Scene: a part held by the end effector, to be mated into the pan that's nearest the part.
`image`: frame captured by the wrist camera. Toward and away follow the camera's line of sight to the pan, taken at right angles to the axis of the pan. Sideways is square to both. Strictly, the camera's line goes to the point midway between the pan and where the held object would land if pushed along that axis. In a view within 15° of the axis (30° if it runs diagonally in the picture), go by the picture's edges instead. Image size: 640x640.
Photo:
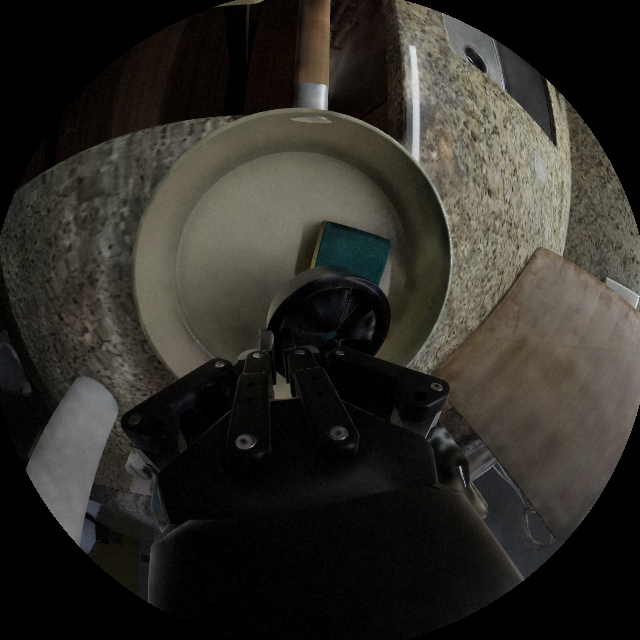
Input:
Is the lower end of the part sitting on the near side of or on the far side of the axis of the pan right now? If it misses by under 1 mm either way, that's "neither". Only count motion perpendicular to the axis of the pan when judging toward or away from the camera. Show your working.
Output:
Leading end at (323, 317), pan at (311, 297)
Gap along the axis ≈ 5.0 mm
Pushed straight in, it lands at (322, 315)
Its miss has a component of 20.0 px to the far side
Scale that way ≈ 1.13 px/mm
Offset = 20.0 / 1.13 = 17.7 mm
=> Far side
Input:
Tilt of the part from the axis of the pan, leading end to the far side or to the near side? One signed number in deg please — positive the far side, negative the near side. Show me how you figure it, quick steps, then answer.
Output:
Leading end at (323, 317)
20 mm back along its center line: (332, 330)
If it were straight, that would be at (331, 330)
The difference has a component of 1.0 px to the far side
At about 1.16 px/mm, that's 1.0 / 1.16 = 0.9 mm
Its back end leans asin(0.9 / 20) = 3° that way, so its leading end points to the near side
=> -3
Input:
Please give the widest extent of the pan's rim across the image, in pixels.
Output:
320
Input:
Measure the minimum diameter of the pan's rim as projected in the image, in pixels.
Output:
301
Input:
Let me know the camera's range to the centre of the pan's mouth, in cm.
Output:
17.5 cm
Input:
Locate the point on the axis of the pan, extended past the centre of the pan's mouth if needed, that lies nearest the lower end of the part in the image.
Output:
(313, 300)
